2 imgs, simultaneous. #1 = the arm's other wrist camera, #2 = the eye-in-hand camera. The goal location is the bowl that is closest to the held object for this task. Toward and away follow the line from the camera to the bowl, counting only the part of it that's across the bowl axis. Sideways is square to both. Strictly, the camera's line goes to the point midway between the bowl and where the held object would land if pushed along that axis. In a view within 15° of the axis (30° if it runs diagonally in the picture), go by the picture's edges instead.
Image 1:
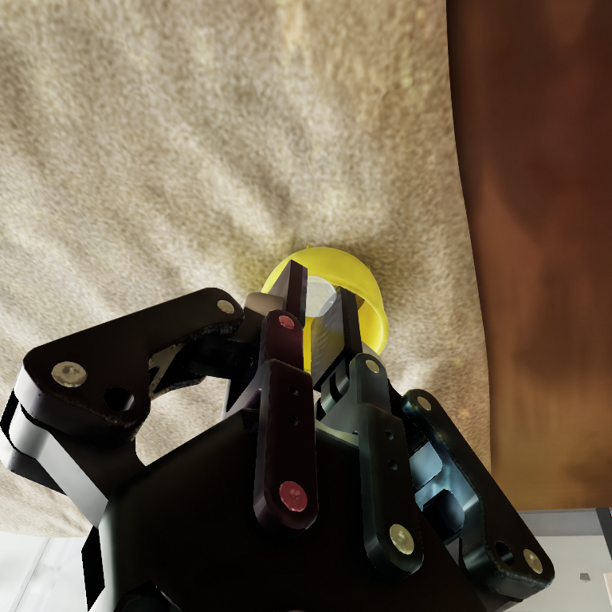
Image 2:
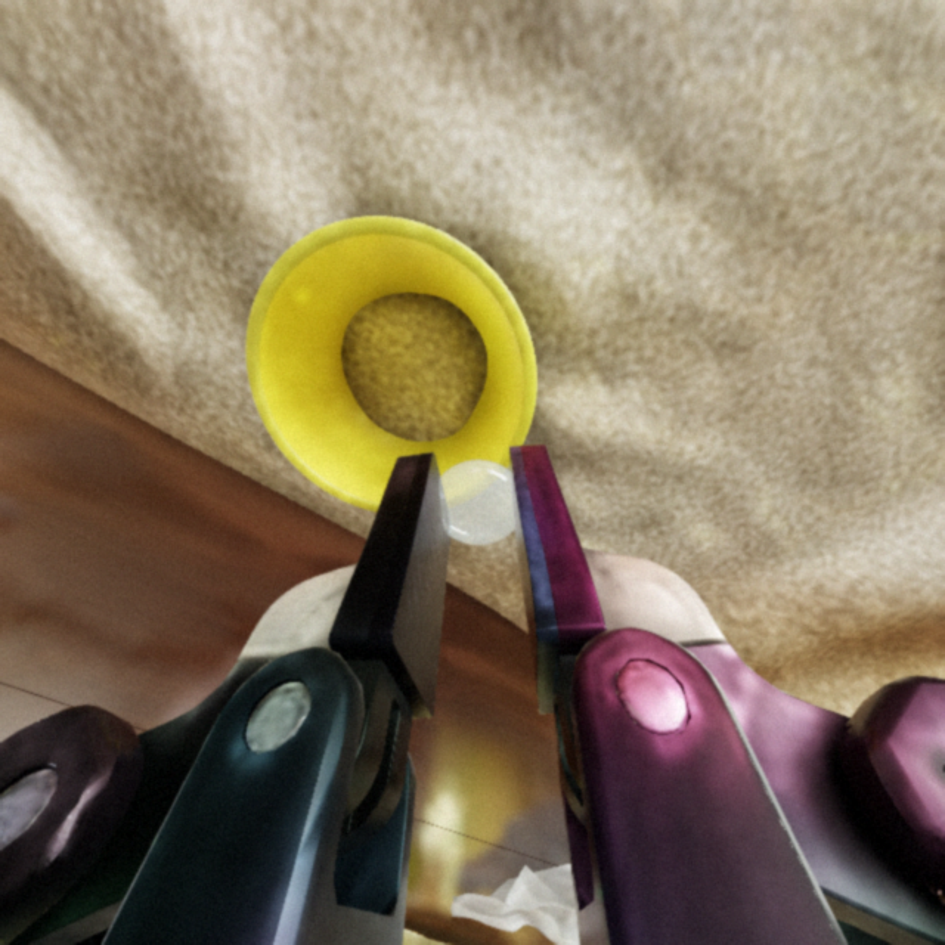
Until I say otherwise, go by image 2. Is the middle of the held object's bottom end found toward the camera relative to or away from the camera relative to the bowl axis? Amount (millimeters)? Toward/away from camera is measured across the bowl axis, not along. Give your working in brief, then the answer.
Image 2: leading end at (477, 495), bowl at (391, 393)
Image 1: leading end at (312, 291), bowl at (317, 331)
Let g be the gap along the axis, d the offset away from image 2's camera, and s the offset to the right in image 2
s ≈ 24.4 mm
In image 2 it looks -0.4 mm out along the axis: 0.32 g + 0.81 d - 0.49 s = -0.4
In image 1 it looks -14.8 mm out along the axis: 0.73 g - 0.4 d - 0.56 s = -14.8
Solving: g = 5.1 mm, d = 12.2 mm
=> Away, 12.2 mm
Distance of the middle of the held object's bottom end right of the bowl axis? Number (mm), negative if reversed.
+24.4
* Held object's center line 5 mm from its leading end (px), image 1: (310, 300)
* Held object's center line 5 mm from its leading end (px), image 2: (477, 507)
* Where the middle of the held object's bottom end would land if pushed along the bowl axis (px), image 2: (478, 484)
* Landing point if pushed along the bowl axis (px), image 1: (313, 282)
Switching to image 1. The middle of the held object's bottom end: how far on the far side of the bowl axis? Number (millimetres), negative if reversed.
-27.0
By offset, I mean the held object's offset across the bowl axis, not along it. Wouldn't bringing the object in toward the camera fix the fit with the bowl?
No
